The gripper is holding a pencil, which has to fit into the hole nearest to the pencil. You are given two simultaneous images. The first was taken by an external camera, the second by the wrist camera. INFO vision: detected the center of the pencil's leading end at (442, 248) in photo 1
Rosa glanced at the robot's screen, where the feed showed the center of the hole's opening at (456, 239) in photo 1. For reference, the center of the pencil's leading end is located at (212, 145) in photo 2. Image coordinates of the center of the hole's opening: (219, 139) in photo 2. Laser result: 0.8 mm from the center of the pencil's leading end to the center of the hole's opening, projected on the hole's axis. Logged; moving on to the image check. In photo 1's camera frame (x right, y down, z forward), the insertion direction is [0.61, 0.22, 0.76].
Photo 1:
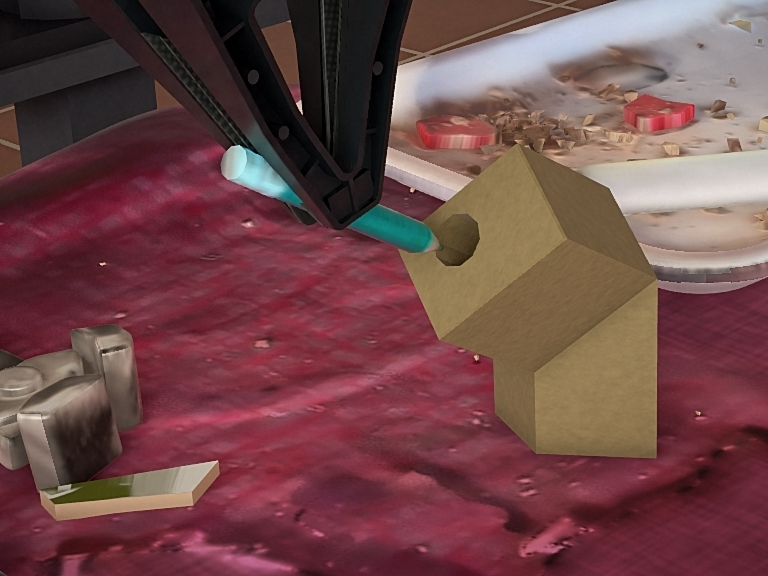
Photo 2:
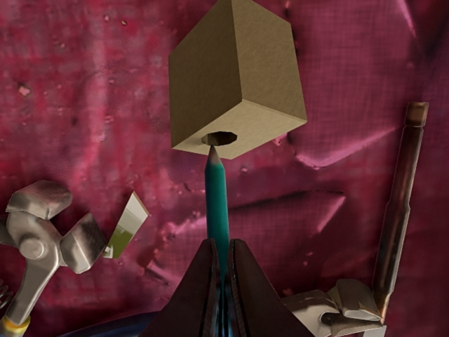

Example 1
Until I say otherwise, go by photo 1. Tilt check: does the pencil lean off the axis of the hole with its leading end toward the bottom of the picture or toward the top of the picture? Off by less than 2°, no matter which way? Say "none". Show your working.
Leading end at (442, 248)
50 mm back along its center line: (291, 186)
If it were straight, that would be at (294, 189)
The difference has a component of 1.2 px toward the top of the picture
At about 4.98 px/mm, that's 1.2 / 4.98 = 0.2 mm
Its back end leans asin(0.2 / 50) = 0° that way
Answer: none
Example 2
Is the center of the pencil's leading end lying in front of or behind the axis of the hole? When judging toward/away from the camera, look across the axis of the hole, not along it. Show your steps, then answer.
Photo 1: leading end at (442, 248), hole at (456, 239)
Photo 2: leading end at (212, 145), hole at (219, 139)
Let g be the gap along the axis, d the offset away from photo 1's camera, and s the offset downward in photo 1
s ≈ 3.0 mm
In photo 1 it looks 2.2 mm out along the axis: 0.64 g + 0.77 d = 2.2
In photo 2 it looks 1.8 mm out along the axis: 0.92 g - 0.03 d + 0.39 s = 1.8
Solving: g = 0.8 mm, d = 2.2 mm
Answer: behind
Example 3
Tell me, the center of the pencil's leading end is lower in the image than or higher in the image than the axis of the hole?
lower
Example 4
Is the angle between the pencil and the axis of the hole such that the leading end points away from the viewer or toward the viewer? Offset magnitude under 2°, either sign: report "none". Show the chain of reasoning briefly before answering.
If it were straight, the pencil would be seen about 40° from end-on
It's seen about 41° from end-on
Its back end leans 41 - 40 = 1° away from the viewer, so its leading end points toward the viewer
Answer: none
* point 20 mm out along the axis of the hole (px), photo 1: (401, 217)
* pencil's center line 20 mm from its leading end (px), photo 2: (215, 203)
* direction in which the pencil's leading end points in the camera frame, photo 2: [-0.06, -0.95, 0.31]
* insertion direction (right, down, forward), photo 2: [-0.08, -0.95, 0.30]
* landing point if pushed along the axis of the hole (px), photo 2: (212, 142)
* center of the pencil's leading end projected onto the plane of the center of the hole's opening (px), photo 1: (444, 249)
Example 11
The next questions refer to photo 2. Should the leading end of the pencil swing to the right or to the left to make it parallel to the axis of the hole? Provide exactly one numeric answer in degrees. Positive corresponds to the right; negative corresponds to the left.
-1
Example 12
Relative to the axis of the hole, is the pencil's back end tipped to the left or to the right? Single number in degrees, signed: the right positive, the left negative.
-1
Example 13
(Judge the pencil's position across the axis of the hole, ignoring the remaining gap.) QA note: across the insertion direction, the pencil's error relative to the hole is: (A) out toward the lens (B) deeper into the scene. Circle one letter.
B
